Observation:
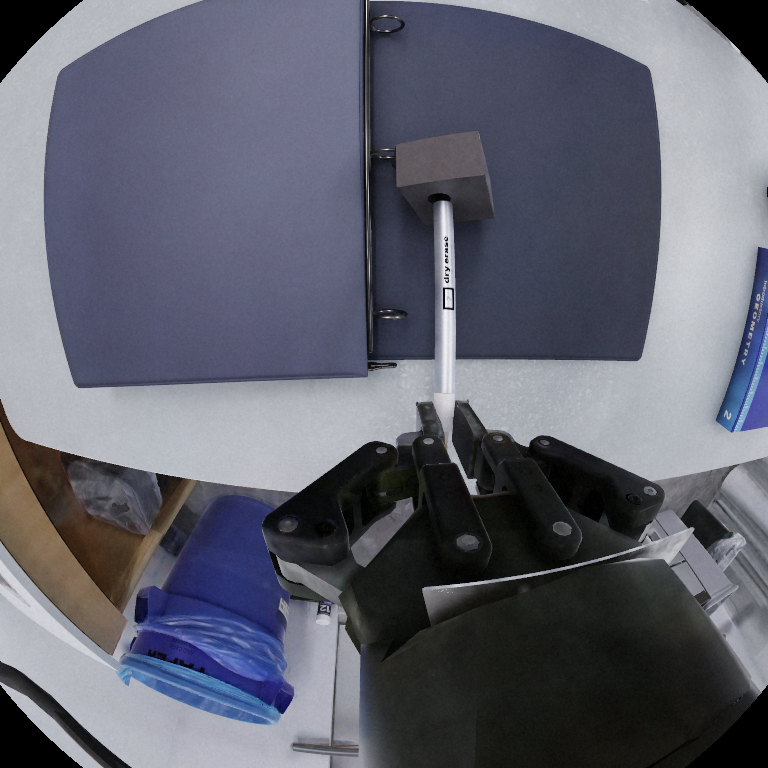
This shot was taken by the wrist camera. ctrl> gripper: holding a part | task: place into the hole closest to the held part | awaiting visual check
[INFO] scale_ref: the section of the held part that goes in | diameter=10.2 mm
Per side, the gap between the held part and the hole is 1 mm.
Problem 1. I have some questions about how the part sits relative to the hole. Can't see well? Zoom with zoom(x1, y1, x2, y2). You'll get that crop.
zoom(390, 170, 490, 270)
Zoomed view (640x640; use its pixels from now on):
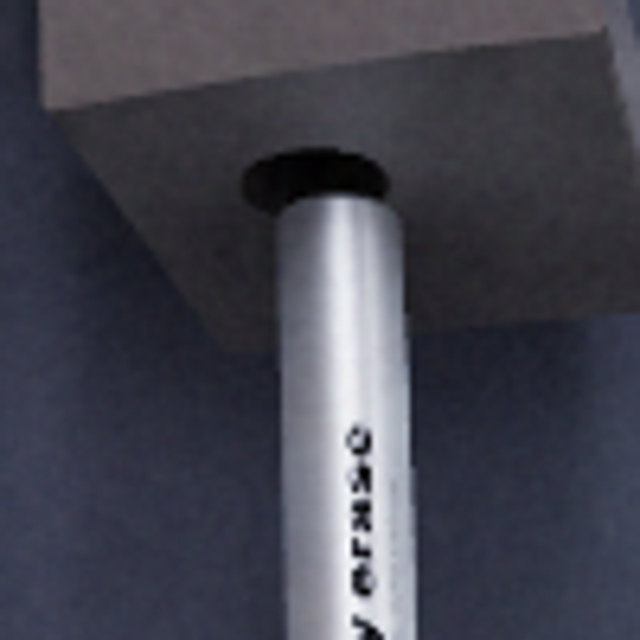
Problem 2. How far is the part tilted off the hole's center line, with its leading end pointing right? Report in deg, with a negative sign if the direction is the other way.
1
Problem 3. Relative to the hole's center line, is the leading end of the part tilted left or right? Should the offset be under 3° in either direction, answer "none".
none
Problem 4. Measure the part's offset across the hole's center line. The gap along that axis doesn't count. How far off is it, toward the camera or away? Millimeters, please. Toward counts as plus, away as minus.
-4.3 mm
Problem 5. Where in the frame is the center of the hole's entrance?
[313, 185]
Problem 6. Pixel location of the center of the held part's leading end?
[337, 217]
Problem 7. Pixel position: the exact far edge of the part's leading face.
[339, 243]
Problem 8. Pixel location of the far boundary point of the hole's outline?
[316, 219]
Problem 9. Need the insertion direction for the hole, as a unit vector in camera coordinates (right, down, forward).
[0.00, -1.00, -0.03]
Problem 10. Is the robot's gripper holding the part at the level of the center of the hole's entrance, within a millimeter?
Yes
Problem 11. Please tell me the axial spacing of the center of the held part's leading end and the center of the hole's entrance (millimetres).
0.8
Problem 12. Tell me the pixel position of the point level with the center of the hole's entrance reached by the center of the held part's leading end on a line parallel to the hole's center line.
[337, 209]
